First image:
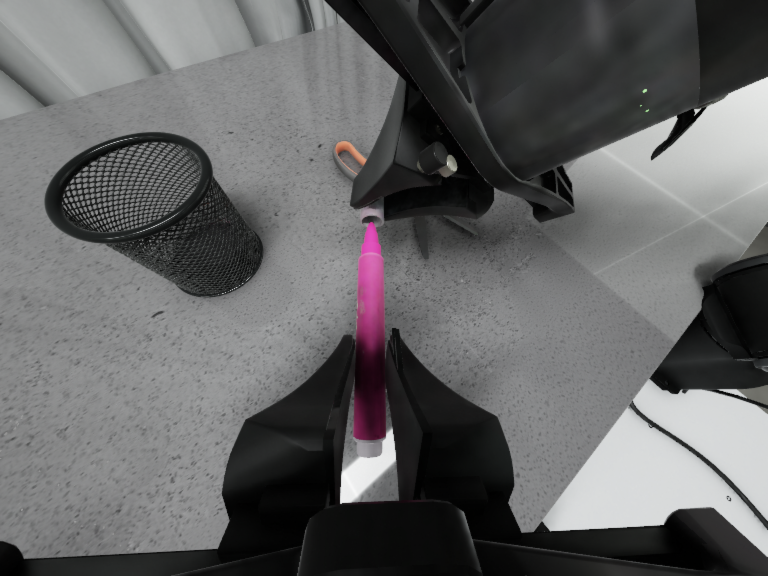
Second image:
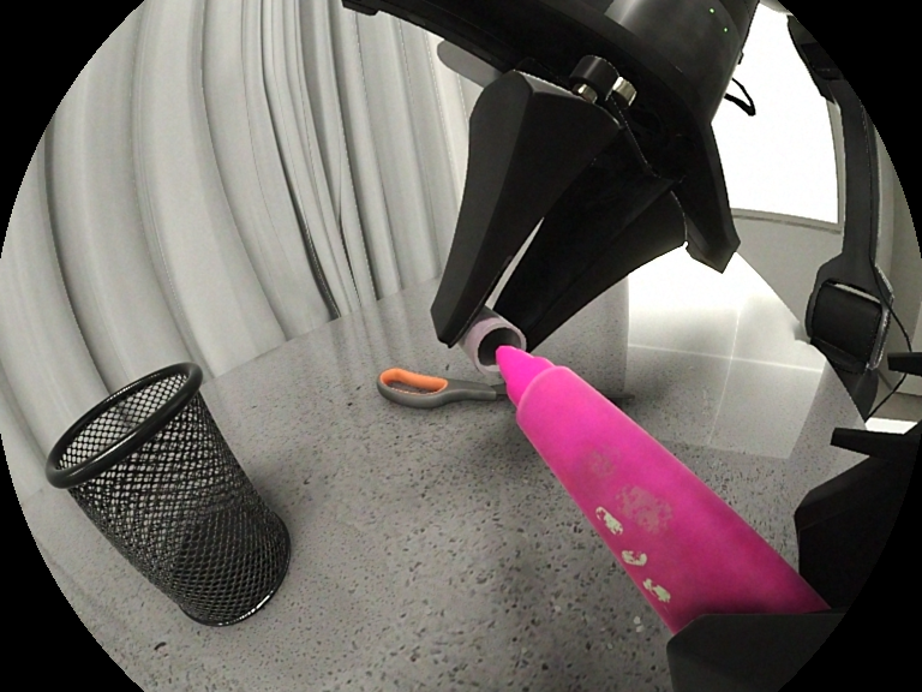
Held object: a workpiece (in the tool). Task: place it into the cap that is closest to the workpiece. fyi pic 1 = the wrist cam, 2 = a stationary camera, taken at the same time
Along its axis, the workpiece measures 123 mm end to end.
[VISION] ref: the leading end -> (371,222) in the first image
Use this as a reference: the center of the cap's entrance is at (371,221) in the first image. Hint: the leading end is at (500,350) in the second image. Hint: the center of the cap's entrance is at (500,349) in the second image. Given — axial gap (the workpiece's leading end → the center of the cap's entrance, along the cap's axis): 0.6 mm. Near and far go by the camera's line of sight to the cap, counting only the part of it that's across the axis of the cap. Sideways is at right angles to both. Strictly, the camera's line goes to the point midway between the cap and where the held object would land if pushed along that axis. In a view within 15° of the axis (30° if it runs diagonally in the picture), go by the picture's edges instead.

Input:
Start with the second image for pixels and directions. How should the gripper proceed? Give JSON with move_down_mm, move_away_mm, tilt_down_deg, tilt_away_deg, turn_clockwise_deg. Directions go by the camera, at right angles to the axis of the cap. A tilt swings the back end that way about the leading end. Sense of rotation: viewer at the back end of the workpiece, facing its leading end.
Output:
{"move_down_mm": 0.0, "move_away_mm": 0.4, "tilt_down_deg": -1, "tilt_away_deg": 0, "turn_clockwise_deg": 0}
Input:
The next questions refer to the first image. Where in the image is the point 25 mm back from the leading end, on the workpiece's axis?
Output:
(371,258)
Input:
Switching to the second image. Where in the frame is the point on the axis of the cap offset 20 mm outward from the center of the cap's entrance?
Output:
(537,386)
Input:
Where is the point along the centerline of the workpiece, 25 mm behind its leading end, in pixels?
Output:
(549,400)
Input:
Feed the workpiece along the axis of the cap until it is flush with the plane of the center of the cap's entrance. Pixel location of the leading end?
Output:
(499,349)
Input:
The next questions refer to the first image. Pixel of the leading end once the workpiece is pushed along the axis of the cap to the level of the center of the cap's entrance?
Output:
(371,221)
